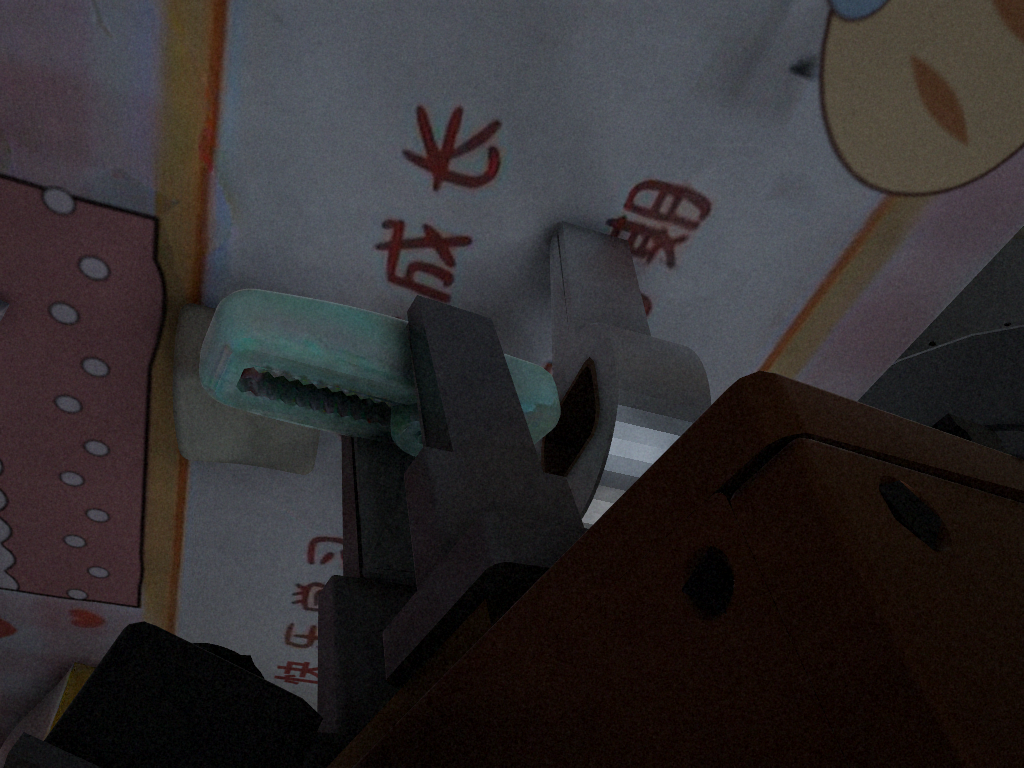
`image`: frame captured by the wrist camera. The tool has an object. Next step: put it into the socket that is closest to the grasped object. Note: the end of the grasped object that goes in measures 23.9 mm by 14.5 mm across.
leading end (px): [541, 419]
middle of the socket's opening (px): [567, 430]
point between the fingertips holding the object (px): [413, 376]
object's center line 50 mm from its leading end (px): [316, 365]
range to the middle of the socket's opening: 18.2 cm
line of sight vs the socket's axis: 71°
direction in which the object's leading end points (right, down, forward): [0.86, 0.22, 0.46]
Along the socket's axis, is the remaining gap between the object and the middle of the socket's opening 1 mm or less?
no
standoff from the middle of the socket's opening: 8.9 mm
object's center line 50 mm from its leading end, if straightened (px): [309, 365]
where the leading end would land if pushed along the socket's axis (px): [579, 428]
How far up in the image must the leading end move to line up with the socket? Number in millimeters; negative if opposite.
-1.1
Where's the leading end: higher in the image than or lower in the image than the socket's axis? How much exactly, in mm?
higher, 1.1 mm
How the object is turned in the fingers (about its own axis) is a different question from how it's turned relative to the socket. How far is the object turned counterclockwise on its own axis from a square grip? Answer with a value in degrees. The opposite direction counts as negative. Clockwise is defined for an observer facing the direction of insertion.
-11
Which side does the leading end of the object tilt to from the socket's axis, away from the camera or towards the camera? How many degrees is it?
away, 13°
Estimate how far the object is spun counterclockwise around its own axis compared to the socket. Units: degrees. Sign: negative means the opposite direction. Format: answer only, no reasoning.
-7
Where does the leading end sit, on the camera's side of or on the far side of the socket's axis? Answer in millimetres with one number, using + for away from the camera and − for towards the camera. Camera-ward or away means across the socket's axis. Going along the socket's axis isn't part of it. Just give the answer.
-7.6
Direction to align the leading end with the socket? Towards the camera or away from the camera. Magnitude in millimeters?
away, 7.6 mm
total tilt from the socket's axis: 13°
